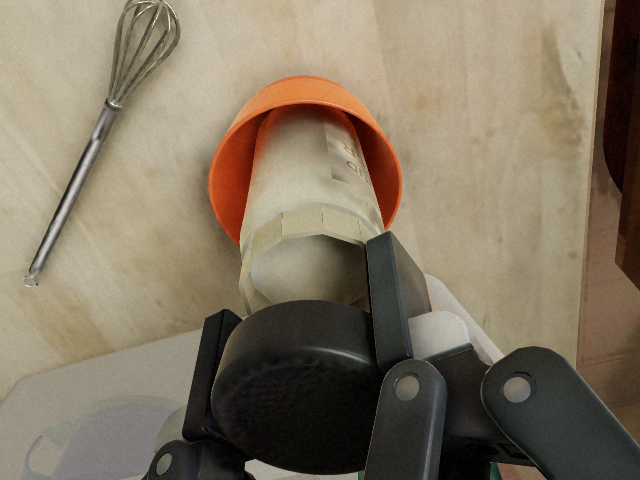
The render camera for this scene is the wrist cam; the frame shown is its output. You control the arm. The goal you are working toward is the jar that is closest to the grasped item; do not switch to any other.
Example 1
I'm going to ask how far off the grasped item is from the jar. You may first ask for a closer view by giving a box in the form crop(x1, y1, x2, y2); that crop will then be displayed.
crop(170, 150, 500, 480)
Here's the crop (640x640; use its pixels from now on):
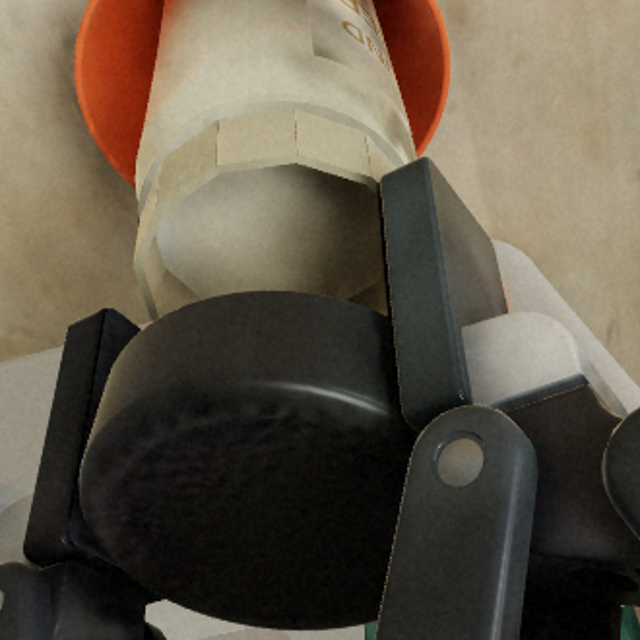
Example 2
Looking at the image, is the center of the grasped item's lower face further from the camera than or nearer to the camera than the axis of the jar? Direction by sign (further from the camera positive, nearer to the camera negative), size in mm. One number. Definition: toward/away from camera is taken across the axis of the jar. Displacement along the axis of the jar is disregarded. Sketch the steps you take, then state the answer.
Leading end at (287, 423), jar at (280, 274)
Gap along the axis ≈ 22.5 mm
Pushed straight on, it lands at (282, 305)
Its miss has a component of 30.8 px further from the camera
Scale that way ≈ 4.94 px/mm
Offset = 30.8 / 4.94 = 6.2 mm
Answer: 6.2
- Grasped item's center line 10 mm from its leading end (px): (281, 488)
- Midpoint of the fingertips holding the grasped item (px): (273, 269)
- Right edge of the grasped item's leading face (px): (473, 431)
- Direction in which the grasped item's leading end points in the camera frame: [0.07, -0.59, 0.80]
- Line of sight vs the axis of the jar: 42°
